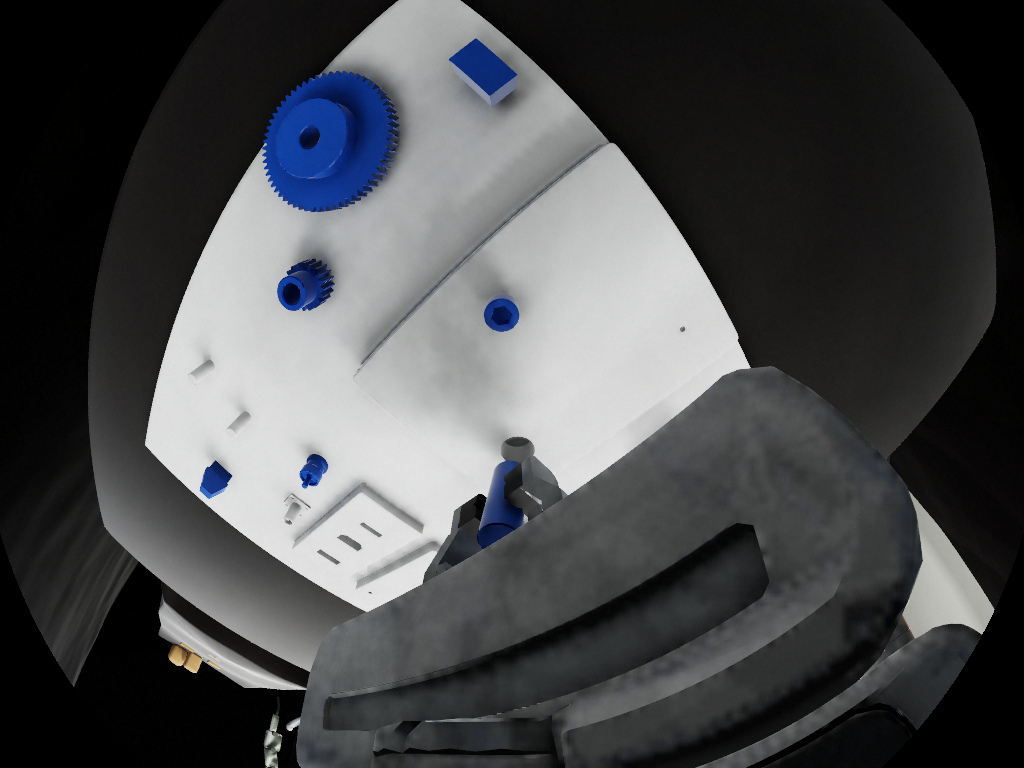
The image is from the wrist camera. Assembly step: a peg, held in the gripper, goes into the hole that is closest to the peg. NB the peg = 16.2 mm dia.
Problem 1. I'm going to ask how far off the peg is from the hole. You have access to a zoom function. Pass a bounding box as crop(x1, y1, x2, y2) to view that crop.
crop(390, 370, 620, 600)
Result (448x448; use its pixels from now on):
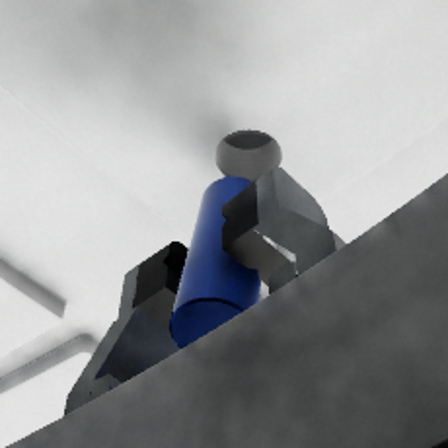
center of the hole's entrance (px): [248, 156]
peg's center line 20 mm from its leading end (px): [226, 249]
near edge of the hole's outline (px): [248, 129]
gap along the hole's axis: 10.8 mm
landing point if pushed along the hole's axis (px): [234, 176]
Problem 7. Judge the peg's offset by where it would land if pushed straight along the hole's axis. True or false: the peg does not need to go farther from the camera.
True
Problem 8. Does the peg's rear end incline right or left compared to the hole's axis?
left
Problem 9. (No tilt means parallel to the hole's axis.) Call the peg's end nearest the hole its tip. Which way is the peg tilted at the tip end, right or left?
Right
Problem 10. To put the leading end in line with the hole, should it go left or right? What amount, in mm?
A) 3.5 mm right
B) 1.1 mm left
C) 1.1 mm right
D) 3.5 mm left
A
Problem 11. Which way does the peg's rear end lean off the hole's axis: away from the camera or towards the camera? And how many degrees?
13° towards
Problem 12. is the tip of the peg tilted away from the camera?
yes
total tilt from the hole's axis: 13°
